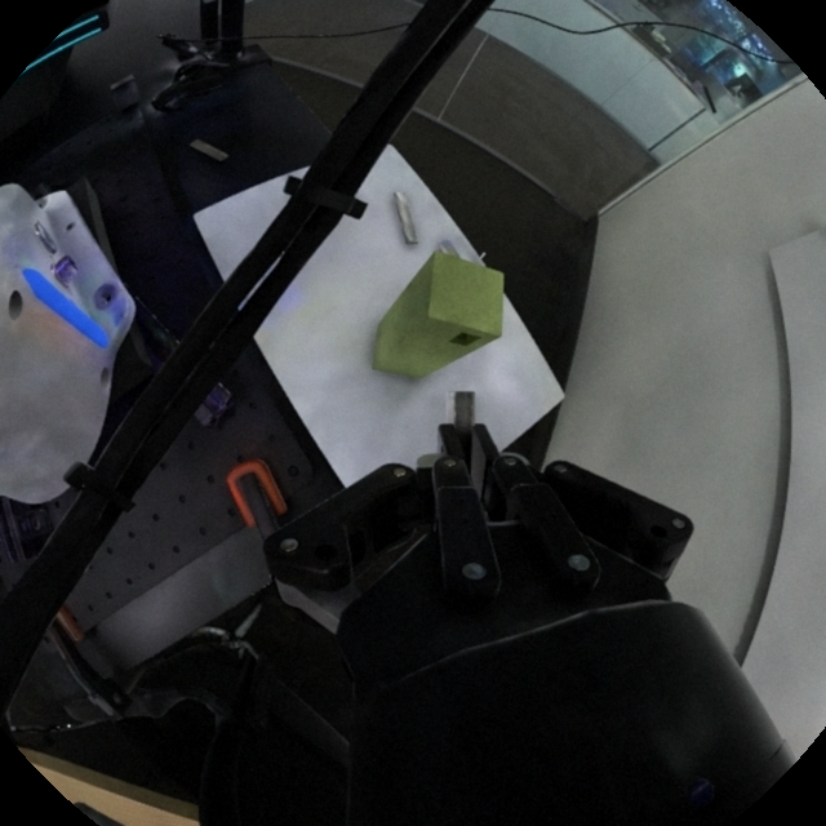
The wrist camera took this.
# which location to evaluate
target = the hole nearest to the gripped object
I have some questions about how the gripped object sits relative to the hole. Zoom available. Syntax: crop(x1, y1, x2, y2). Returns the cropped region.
crop(390, 270, 580, 460)
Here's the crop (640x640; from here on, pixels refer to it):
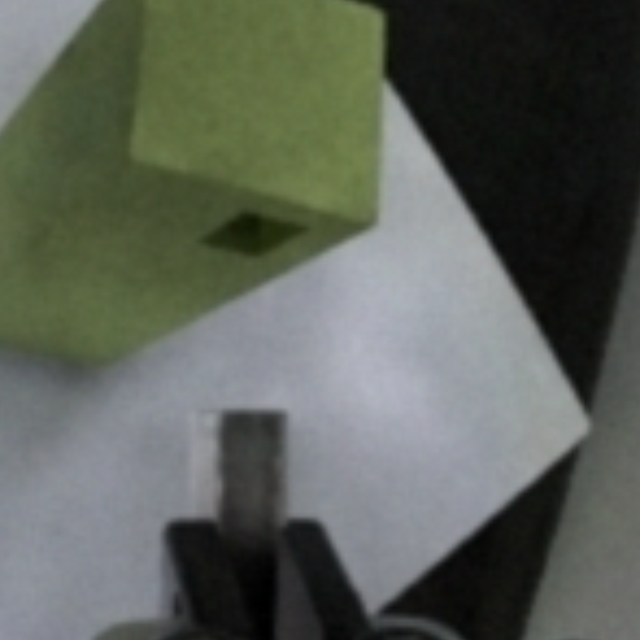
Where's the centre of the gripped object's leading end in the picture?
(238, 409)
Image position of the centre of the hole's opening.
(252, 235)
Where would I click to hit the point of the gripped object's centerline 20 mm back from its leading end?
(237, 550)
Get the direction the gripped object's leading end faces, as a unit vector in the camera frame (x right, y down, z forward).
[0.01, -1.00, -0.02]
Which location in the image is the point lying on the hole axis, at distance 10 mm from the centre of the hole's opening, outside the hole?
(247, 299)
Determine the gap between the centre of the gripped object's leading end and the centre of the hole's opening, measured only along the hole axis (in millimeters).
26.5 mm
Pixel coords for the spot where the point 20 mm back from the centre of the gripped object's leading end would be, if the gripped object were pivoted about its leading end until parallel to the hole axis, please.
(225, 549)
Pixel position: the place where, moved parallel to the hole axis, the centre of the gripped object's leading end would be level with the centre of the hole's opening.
(252, 235)
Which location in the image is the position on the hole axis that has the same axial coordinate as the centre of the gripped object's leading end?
(238, 409)
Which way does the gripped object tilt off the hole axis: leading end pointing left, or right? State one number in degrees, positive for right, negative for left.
-5
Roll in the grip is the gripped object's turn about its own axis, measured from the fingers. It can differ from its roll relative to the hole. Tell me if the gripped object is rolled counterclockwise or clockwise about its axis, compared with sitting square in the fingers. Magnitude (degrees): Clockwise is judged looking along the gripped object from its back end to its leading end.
clockwise, 8°
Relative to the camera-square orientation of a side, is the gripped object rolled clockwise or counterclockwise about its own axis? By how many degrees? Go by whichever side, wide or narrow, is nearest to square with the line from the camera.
clockwise, 17°
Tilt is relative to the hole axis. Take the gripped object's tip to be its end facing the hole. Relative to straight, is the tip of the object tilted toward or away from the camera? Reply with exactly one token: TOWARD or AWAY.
TOWARD
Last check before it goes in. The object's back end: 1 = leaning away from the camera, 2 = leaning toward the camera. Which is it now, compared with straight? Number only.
1
